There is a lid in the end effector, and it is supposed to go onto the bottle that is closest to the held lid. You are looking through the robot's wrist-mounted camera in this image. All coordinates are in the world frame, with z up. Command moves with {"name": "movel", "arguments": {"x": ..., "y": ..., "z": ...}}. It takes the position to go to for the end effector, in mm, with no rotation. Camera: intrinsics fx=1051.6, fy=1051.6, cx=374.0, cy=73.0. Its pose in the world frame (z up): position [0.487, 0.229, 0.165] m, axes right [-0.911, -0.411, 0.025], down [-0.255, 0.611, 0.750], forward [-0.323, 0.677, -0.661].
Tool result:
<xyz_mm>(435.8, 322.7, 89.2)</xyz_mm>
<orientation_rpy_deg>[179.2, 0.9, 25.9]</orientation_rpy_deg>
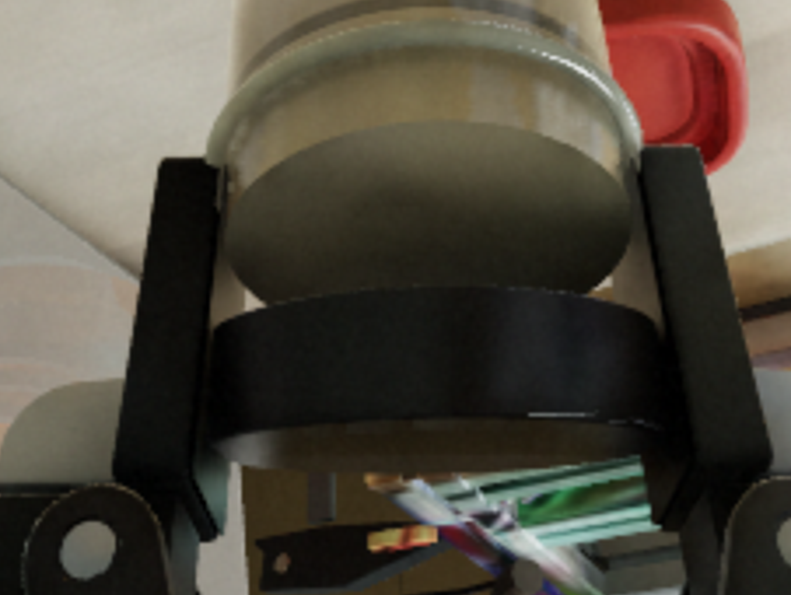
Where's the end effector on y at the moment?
322.7
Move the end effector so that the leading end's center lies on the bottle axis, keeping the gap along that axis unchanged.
{"name": "movel", "arguments": {"x": 439.2, "y": 315.4, "z": 89.2}}
